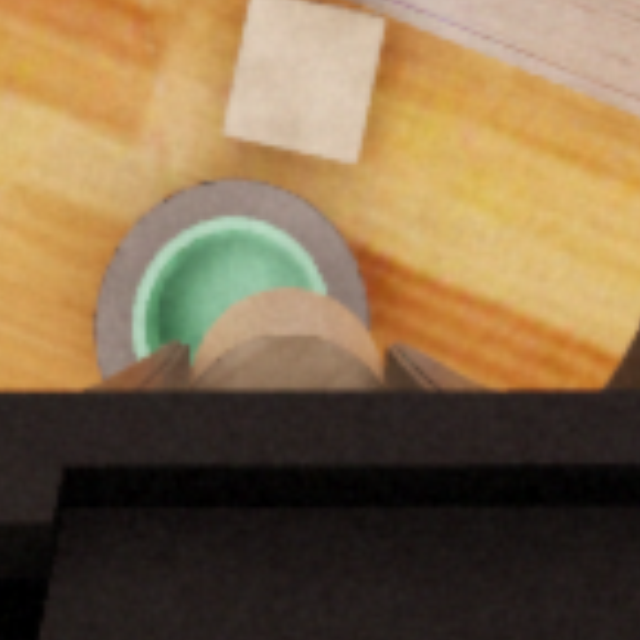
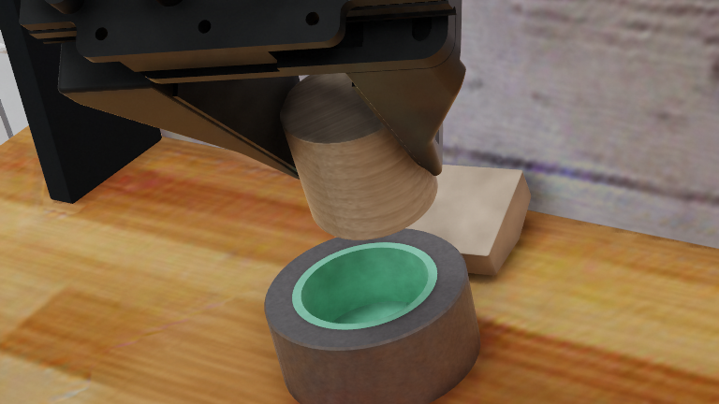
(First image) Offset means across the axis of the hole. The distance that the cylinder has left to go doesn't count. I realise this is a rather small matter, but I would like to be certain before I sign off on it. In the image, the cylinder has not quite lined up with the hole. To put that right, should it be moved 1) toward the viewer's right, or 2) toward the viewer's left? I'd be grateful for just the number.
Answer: 2

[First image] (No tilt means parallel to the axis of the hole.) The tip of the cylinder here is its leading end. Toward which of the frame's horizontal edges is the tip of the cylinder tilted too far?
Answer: Toward the top edge

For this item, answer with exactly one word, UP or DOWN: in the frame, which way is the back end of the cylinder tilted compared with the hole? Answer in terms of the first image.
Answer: DOWN

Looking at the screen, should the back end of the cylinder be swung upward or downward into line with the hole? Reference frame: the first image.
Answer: upward

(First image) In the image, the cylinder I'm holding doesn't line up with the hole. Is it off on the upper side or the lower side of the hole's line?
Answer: lower
